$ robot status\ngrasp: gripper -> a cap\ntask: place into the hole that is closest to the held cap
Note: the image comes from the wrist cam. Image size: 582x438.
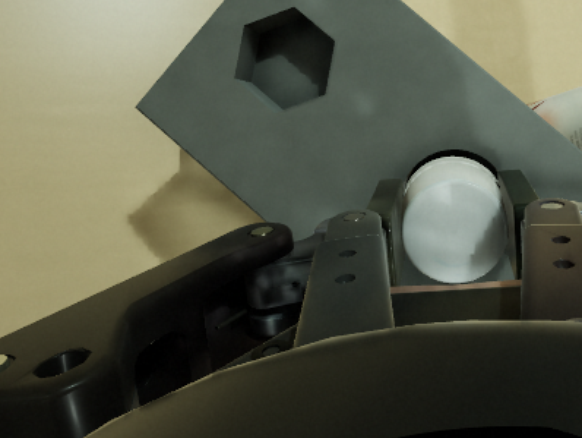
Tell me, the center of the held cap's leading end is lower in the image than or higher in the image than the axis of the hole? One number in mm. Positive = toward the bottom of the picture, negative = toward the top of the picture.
0
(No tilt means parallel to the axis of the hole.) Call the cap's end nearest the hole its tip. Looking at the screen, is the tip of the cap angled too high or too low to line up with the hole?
Too high
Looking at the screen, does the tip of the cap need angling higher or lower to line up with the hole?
Lower
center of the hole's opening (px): [454, 204]
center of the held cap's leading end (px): [452, 207]
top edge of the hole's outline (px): [454, 149]
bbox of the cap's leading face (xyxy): [401, 156, 504, 256]
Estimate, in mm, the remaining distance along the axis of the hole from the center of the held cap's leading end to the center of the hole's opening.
Hard to tell from nearly end-on: roughly 0 to 9 mm. A look from the side would help.
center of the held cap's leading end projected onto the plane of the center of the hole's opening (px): [453, 204]
